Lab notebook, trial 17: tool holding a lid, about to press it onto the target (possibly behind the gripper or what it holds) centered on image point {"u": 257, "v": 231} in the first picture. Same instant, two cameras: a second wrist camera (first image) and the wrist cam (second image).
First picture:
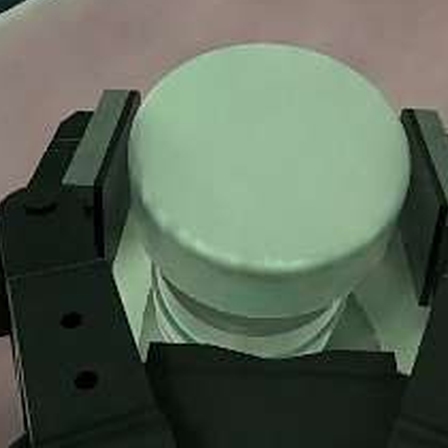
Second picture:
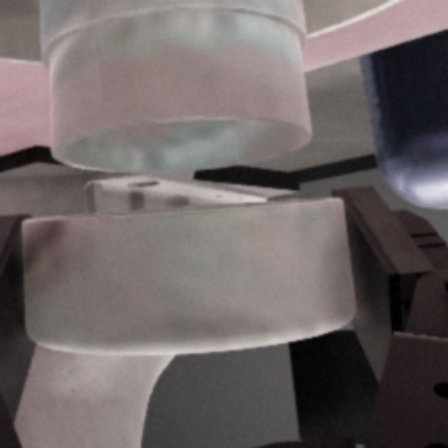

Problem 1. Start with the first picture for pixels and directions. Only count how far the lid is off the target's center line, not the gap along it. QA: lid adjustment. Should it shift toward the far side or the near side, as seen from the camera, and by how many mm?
Near side, 4.3 mm
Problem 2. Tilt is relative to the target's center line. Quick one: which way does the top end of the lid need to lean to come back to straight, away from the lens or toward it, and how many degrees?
Toward the lens, 8.0°
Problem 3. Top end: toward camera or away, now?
away
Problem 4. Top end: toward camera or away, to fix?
toward
